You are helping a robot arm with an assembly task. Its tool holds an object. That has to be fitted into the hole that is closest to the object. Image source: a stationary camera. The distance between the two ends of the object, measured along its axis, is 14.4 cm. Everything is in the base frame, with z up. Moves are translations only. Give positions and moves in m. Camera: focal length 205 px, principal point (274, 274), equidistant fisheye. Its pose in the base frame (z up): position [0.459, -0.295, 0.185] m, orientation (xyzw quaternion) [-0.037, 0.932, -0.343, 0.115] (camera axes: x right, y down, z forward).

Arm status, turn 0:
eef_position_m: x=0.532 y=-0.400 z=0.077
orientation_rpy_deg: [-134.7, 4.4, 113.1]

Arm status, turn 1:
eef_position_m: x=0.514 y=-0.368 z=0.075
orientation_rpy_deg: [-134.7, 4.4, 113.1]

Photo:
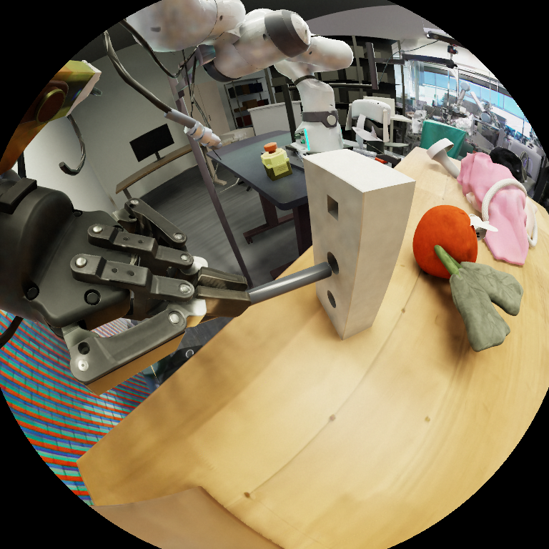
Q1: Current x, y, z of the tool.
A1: x=0.514 y=-0.368 z=0.075

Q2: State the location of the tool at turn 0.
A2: x=0.532 y=-0.400 z=0.077

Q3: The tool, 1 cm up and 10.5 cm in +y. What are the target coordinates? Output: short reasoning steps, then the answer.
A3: Now at x=0.514 y=-0.368 z=0.075
Move by x=0.000 y=0.105 z=0.010
x: 0.514 + 0.000 = 0.514
y: -0.368 + 0.105 = -0.263
z: 0.075 + 0.010 = 0.085
Final answer: x=0.514 y=-0.263 z=0.085
